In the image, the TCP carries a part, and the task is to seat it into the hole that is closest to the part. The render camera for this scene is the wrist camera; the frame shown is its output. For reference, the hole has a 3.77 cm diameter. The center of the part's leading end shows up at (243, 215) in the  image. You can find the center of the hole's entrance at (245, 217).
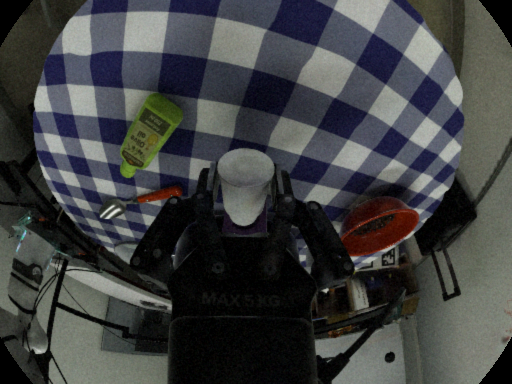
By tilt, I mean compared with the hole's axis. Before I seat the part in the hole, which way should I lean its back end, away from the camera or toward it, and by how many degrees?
Away from the camera, by 2.1 degrees.
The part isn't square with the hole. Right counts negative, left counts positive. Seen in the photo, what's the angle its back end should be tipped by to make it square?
9.0°
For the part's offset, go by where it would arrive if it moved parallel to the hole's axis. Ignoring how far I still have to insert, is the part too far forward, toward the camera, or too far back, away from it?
It's too far forward.
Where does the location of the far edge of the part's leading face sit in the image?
(240, 204)
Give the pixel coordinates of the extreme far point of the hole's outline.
(242, 205)
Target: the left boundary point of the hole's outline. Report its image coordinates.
(230, 220)
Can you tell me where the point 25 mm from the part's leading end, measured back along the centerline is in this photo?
(244, 200)
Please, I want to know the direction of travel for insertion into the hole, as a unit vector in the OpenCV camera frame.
[0.08, 0.65, 0.76]
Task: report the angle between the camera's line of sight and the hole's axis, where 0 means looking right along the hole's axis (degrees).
34.1
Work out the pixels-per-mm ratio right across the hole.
0.8
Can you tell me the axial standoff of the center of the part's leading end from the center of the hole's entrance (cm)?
3.65
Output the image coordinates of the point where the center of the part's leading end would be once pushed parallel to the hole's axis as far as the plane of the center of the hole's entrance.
(247, 231)
